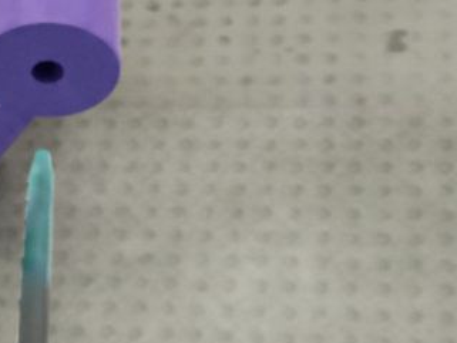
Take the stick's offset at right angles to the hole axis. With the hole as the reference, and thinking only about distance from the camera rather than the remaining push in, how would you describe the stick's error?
Further from the camera than the target
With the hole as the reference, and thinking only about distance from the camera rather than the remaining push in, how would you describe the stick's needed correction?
Closer to the camera
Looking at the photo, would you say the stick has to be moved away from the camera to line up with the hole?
No
